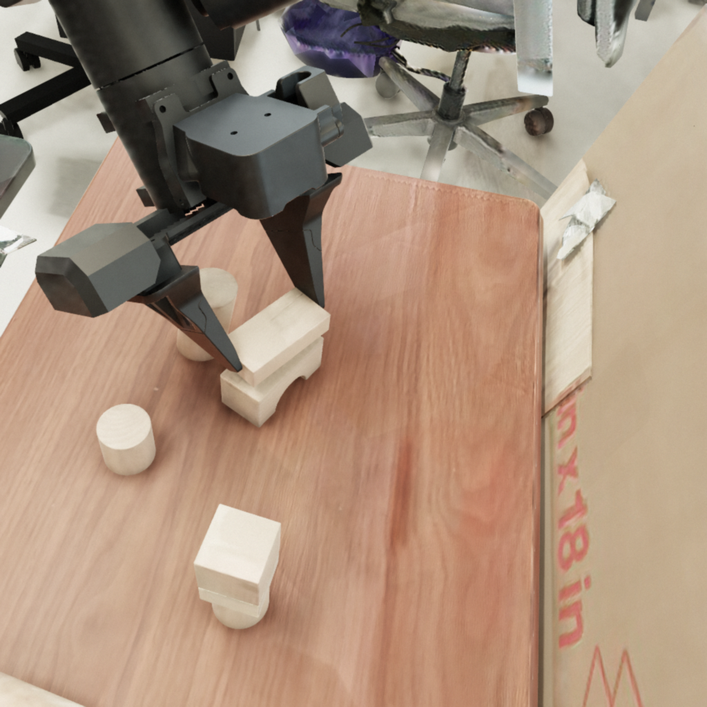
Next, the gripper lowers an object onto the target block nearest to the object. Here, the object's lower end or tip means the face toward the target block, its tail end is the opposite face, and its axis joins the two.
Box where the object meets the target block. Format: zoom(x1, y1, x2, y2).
zoom(190, 240, 390, 440)
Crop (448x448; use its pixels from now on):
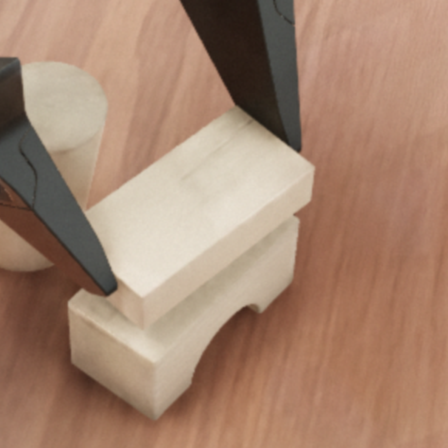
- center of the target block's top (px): (187, 258)
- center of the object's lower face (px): (190, 231)
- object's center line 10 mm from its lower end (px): (190, 207)
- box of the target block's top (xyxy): [65, 162, 302, 363]
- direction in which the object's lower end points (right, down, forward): [-0.09, 0.60, 0.79]
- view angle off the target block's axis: 37°
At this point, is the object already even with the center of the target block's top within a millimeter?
no
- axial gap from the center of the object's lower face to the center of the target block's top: 11.8 mm
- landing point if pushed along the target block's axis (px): (189, 258)
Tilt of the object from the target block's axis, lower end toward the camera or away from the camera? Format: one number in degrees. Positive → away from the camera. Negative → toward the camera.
0
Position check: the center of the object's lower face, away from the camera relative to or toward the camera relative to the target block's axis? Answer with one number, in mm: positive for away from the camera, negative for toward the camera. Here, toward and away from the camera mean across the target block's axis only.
-0.1
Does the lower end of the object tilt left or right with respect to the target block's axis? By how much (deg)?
1° right
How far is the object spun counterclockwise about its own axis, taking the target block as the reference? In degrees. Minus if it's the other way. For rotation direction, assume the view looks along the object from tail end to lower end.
-7
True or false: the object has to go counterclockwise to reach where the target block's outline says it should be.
True.
